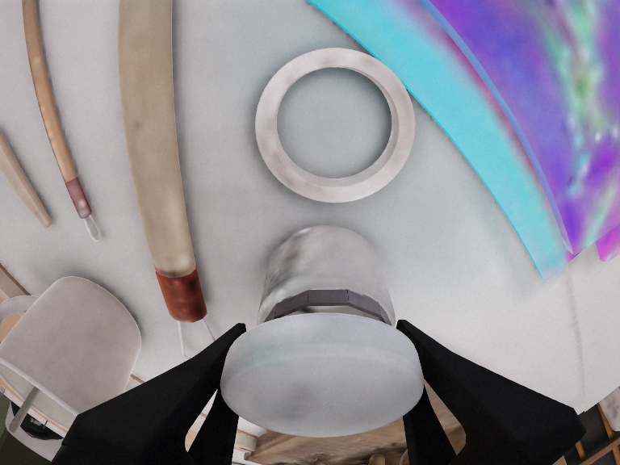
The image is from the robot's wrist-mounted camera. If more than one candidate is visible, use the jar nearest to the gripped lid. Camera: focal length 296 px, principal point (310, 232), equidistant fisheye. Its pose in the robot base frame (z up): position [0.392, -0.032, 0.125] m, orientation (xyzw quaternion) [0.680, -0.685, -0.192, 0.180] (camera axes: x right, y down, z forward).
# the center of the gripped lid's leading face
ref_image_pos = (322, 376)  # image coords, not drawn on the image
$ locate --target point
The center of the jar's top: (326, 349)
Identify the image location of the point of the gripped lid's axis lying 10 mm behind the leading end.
(322, 404)
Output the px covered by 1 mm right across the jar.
2.5
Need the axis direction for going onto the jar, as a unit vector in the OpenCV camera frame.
[0.02, -0.51, 0.86]
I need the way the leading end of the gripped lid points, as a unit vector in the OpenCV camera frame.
[0.02, -0.52, 0.86]
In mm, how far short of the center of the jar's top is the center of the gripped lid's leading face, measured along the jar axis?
22.6 mm
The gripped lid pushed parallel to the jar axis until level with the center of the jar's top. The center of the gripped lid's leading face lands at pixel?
(321, 325)
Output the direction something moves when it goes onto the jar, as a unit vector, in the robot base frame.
[0.00, 0.00, -1.00]
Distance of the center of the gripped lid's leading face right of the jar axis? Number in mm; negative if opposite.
-1.9
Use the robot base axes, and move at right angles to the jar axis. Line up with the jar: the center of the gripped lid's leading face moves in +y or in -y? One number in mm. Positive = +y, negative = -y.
-2.5
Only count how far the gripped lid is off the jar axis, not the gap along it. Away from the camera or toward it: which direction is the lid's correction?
Away from the camera.
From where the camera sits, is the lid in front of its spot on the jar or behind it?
in front
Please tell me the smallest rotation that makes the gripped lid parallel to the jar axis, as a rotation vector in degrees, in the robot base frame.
[0, 1, 0]
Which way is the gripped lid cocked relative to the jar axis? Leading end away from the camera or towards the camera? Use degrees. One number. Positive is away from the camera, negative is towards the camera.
-1
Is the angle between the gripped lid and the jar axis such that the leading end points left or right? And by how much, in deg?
0°
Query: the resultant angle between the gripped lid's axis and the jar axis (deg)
1
